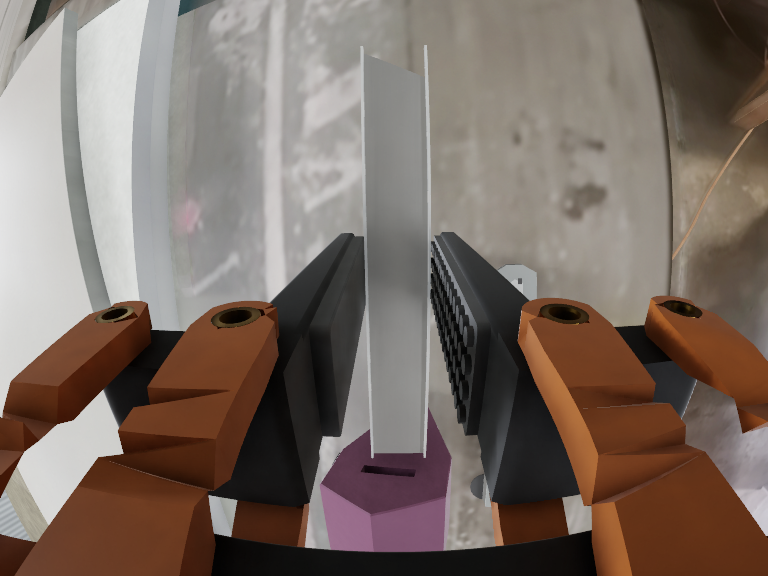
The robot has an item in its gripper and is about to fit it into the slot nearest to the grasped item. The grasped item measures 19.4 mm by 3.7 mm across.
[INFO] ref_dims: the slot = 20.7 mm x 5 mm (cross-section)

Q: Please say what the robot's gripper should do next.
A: Tilt the item's rear end 6° farther from the camera, pivoting on its leading end. Twist it 12° clockwise, as seen from its rear end. Move the item 4.1 mm left and 4.4 mm farther from the camera. Then push it straight in.
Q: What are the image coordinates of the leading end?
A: (398, 455)
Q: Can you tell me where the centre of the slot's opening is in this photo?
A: (388, 471)
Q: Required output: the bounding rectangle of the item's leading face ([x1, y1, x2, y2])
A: [371, 451, 425, 458]
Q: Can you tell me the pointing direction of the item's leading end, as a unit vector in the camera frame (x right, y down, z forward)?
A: [0.02, 0.97, 0.23]
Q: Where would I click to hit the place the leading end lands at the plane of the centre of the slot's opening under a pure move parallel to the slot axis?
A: (399, 477)
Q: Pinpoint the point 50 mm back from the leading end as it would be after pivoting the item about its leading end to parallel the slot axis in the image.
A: (392, 321)
